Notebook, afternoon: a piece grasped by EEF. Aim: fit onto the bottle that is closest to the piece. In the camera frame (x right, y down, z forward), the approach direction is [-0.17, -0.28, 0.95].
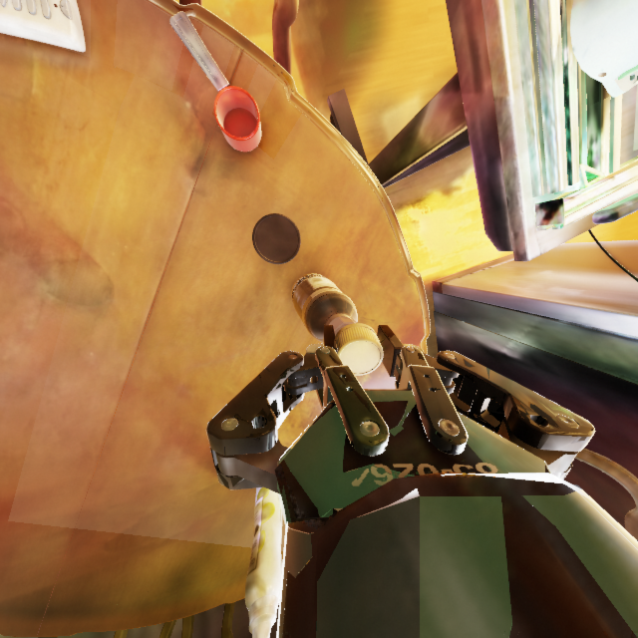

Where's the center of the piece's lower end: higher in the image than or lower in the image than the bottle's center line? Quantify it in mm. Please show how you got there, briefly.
Leading end at (355, 342), bottle at (348, 337)
Gap along the axis ≈ 7.1 mm
Pushed straight on, it lands at (352, 338)
Its miss has a component of 1.1 px toward the bottom of the picture
Scale that way ≈ 1.19 px/mm
Offset = 1.1 / 1.19 = 0.9 mm
=> Lower, 0.9 mm

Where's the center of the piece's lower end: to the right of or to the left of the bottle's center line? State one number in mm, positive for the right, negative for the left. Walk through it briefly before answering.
Leading end at (355, 342), bottle at (348, 337)
Gap along the axis ≈ 7.1 mm
Pushed straight on, it lands at (352, 338)
Its miss has a component of 4.3 px to the right
Scale that way ≈ 1.23 px/mm
Offset = 4.3 / 1.23 = 3.5 mm
=> 3.5

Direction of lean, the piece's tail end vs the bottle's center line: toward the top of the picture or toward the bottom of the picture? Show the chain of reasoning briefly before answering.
Leading end at (355, 342)
20 mm back along its center line: (360, 358)
If it were straight, that would be at (365, 353)
The difference has a component of 5.6 px toward the bottom of the picture
At about 1.36 px/mm, that's 5.6 / 1.36 = 4.1 mm
Its tail end leans asin(4.1 / 20) = 12° that way, so its leading end points toward the top of the picture
=> Down

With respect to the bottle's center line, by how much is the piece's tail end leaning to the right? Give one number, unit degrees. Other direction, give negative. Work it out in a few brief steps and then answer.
Leading end at (355, 342)
20 mm back along its center line: (360, 358)
If it were straight, that would be at (365, 353)
The difference has a component of 4.4 px to the left
At about 1.42 px/mm, that's 4.4 / 1.42 = 3.1 mm
Its tail end leans asin(3.1 / 20) = 9° that way, so its leading end points to the right
=> -9

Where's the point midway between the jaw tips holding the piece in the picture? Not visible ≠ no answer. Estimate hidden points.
(353, 336)

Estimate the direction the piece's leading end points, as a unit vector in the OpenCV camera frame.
[-0.01, -0.47, 0.88]

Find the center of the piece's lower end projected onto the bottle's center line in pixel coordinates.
(350, 341)
